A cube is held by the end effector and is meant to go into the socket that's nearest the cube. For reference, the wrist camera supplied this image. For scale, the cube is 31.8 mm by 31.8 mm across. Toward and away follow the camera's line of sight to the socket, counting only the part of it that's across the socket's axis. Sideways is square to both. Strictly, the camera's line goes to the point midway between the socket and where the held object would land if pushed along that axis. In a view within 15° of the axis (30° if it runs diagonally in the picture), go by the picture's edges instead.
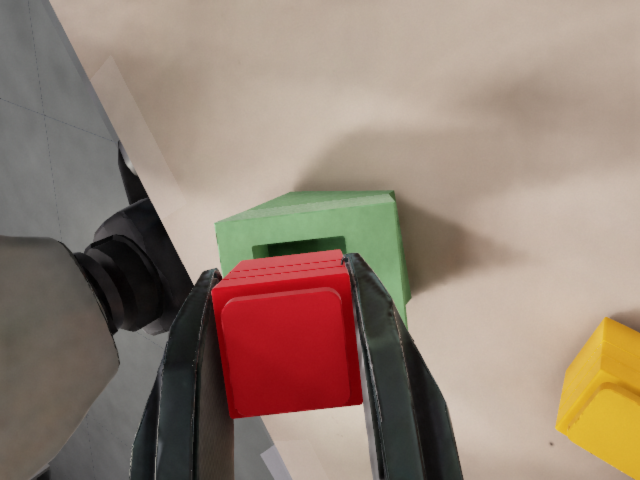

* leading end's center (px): (296, 304)
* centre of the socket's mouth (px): (303, 286)
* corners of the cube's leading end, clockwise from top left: (239, 260), (341, 248), (352, 347), (252, 358)
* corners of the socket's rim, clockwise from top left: (251, 245), (344, 235), (355, 327), (264, 335)
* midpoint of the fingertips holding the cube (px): (283, 262)
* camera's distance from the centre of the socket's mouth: 17.2 cm
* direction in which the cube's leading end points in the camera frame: [0.00, -0.12, 0.99]
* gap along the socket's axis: 26.8 mm
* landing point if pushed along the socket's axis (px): (306, 283)
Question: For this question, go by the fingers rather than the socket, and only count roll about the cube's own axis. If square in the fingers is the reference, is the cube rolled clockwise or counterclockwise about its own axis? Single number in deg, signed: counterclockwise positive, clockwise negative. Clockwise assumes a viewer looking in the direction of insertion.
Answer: 0
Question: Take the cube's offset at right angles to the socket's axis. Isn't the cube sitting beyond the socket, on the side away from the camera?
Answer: No
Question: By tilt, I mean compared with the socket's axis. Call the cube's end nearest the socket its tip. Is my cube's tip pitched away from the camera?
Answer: Yes.
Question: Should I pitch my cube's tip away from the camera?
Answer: No.
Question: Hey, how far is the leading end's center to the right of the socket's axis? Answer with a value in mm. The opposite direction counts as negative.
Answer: 0.5
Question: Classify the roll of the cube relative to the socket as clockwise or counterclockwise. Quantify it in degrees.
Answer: 1° clockwise
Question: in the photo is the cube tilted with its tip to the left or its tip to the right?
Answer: left
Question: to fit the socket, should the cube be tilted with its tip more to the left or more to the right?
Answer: right
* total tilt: 6°
